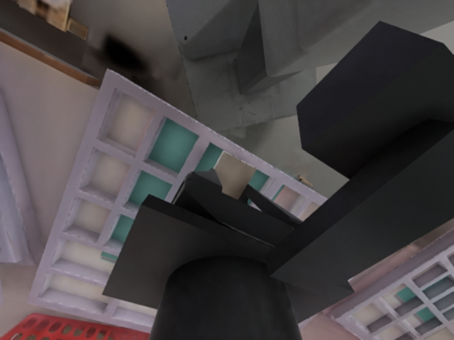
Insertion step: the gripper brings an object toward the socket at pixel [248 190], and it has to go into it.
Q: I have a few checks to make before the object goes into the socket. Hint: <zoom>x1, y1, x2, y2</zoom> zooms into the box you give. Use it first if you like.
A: <zoom>140, 100, 290, 250</zoom>
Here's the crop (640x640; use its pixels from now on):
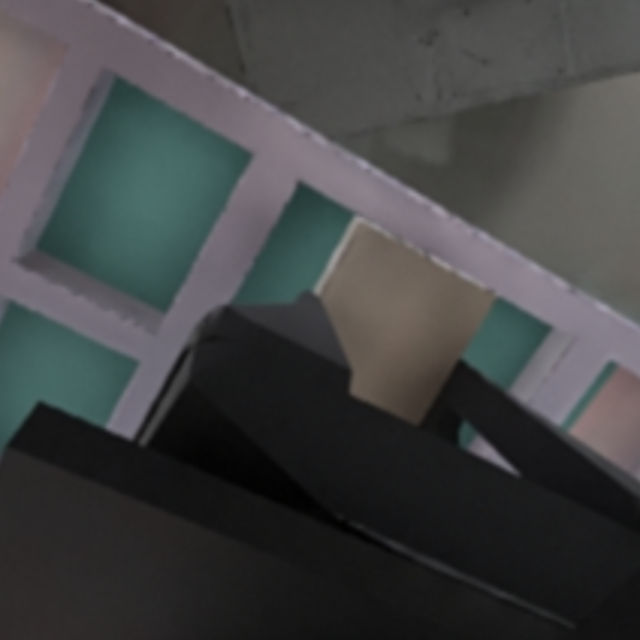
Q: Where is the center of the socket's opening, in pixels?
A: (463, 385)
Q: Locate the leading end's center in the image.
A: (369, 343)
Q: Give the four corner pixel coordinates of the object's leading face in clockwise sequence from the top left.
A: (355, 214), (486, 286), (382, 460), (252, 400)
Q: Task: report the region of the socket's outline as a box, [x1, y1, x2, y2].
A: [353, 271, 575, 487]
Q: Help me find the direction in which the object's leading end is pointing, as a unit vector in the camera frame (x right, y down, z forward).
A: [-0.14, -0.24, 0.96]
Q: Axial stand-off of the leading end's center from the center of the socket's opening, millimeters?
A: 22 mm
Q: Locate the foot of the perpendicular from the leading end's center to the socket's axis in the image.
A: (480, 422)
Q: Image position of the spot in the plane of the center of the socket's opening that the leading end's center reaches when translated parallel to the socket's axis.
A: (363, 313)
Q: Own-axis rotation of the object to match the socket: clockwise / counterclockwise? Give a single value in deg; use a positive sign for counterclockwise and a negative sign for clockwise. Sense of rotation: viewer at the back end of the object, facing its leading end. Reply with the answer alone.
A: -1
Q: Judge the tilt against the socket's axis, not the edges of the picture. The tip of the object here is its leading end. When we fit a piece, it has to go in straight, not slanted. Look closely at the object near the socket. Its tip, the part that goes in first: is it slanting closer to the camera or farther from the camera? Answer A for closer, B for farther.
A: B
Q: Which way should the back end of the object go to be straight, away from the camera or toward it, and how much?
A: Away from the camera, 3 degrees.
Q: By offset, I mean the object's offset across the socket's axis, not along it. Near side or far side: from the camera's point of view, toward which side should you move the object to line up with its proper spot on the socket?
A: Far side
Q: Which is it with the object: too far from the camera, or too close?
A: Too close to the camera, 31 mm.
